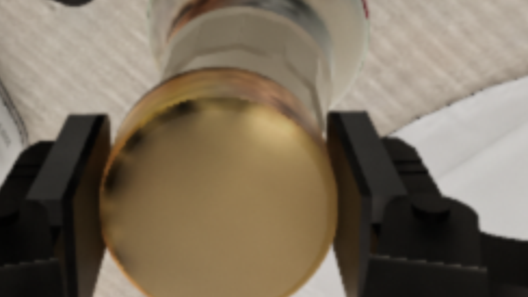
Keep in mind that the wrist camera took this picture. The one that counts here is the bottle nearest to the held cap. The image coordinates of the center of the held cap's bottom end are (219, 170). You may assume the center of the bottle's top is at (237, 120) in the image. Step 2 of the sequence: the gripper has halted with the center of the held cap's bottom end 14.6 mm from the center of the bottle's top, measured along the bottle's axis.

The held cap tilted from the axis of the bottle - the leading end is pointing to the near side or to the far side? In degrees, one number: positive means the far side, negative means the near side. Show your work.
If it were straight, the held cap would be seen about 37° from end-on
It's seen about 22° from end-on
Its rear end leans 37 - 22 = 15° to the near side, so its leading end points to the far side
Answer: 15
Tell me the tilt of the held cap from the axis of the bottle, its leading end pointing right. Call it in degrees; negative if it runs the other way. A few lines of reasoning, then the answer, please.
Leading end at (219, 170)
10 mm back along its center line: (218, 193)
If it were straight, that would be at (212, 204)
The difference has a component of 4.1 px right
At about 5.69 px/mm, that's 4.1 / 5.69 = 0.7 mm
Its rear end leans asin(0.7 / 10) = 4° that way, so its leading end points left
Answer: -4
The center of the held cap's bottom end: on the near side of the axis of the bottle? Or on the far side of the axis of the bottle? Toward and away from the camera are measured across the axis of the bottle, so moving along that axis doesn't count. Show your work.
Leading end at (219, 170), bottle at (237, 120)
Gap along the axis ≈ 14.6 mm
Pushed straight on, it lands at (228, 127)
Its miss has a component of 9.4 px to the far side
Scale that way ≈ 4.17 px/mm
Offset = 9.4 / 4.17 = 2.3 mm
Answer: Far side
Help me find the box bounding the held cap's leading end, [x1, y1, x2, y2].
[110, 65, 328, 270]
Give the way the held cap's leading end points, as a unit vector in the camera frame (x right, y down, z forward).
[0.00, -0.22, 0.98]
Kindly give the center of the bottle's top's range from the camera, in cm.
17.3 cm
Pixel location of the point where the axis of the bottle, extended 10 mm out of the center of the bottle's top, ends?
(231, 148)
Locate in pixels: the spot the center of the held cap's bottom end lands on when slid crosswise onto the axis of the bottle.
(228, 162)
